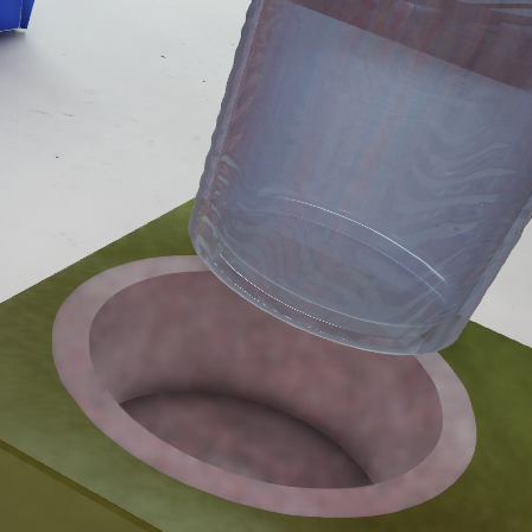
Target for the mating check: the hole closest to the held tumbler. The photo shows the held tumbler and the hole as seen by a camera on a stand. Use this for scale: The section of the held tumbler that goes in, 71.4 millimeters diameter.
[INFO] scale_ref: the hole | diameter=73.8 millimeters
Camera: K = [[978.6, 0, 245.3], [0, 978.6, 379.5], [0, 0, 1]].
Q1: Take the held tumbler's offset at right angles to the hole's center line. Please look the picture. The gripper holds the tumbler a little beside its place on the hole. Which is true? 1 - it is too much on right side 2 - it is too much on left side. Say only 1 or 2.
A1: 1
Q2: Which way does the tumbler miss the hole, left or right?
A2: right
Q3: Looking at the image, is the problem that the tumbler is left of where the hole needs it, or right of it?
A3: It's right of it.
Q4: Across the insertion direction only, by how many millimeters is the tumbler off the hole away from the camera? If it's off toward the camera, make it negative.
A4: +36 mm
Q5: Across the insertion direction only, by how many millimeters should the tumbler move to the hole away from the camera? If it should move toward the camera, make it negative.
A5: -36 mm
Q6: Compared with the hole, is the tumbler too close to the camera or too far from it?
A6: Too far
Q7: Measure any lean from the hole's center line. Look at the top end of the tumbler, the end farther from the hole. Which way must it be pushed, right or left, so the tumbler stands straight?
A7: Left
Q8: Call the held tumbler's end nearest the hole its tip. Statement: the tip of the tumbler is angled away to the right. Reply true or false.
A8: false
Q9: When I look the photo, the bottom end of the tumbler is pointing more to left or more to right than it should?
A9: left
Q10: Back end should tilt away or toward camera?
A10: toward
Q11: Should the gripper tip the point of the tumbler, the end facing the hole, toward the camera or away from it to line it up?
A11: Away from it
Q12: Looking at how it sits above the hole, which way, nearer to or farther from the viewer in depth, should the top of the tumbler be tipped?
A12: Toward the viewer
